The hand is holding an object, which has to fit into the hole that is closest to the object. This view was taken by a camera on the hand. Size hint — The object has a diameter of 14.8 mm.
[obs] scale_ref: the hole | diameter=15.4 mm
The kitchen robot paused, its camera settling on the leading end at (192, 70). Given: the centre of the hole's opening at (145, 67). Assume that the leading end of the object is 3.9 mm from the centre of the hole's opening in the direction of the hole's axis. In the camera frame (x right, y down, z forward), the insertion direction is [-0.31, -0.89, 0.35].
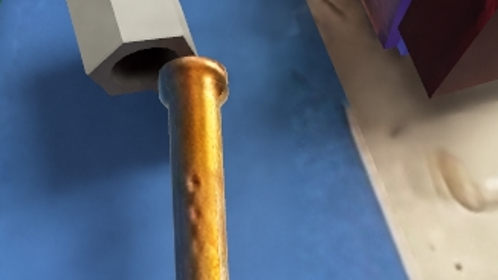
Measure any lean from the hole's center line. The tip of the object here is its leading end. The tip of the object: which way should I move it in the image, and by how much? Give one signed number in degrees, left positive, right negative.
14°

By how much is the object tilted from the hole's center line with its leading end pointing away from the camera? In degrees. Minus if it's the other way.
7

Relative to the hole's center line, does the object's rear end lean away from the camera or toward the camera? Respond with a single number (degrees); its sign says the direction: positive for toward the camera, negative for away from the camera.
7

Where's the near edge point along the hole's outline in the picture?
(138, 50)

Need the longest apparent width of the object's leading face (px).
69 px

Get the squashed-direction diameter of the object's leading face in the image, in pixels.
38 px

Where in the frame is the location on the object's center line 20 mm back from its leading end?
(196, 152)

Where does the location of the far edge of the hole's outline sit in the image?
(151, 82)

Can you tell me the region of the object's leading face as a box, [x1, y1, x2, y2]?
[158, 50, 226, 88]

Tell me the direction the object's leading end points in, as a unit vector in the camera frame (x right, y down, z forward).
[-0.06, -0.89, 0.46]

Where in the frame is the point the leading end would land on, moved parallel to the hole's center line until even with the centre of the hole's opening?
(187, 55)
